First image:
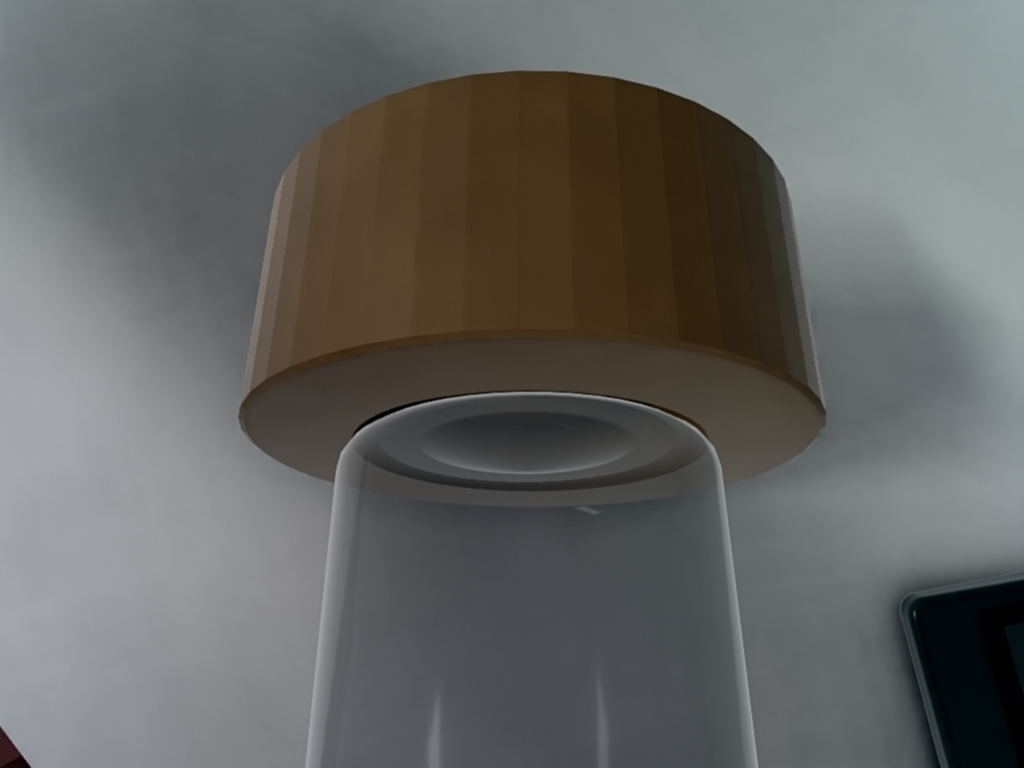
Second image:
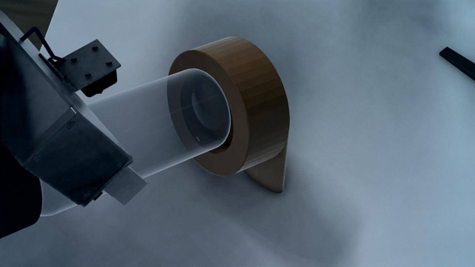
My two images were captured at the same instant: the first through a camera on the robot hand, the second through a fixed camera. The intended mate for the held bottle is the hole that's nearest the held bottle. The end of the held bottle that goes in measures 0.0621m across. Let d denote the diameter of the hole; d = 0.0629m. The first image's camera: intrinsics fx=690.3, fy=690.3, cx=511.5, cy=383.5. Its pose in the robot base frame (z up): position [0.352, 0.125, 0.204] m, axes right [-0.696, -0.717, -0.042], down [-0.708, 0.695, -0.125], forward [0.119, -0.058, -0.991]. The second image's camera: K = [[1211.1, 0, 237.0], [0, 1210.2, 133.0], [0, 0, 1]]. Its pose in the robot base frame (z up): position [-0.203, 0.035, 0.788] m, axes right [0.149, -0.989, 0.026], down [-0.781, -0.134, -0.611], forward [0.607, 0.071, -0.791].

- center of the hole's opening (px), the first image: (529, 452)
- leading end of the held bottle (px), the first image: (527, 447)
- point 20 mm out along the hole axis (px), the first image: (529, 566)
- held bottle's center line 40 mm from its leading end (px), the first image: (529, 707)
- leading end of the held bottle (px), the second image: (206, 106)
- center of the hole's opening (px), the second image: (206, 114)
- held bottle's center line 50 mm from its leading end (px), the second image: (153, 126)
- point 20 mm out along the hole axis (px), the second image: (185, 121)
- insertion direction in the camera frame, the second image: [0.76, -0.30, 0.57]
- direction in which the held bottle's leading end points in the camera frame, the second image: [0.76, -0.31, 0.58]
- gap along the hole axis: 1.3 mm
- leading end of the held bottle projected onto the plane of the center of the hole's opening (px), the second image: (208, 106)
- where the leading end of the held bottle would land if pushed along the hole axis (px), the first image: (527, 439)
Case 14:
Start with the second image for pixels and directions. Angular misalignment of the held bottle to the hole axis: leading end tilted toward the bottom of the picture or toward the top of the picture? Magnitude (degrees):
0 degrees
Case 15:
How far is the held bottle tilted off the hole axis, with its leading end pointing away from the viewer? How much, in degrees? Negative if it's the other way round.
0
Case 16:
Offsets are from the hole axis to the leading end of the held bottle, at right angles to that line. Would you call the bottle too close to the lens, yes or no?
Yes
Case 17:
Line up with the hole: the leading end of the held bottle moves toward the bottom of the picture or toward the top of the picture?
down
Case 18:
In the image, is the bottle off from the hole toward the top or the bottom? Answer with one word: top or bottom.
top
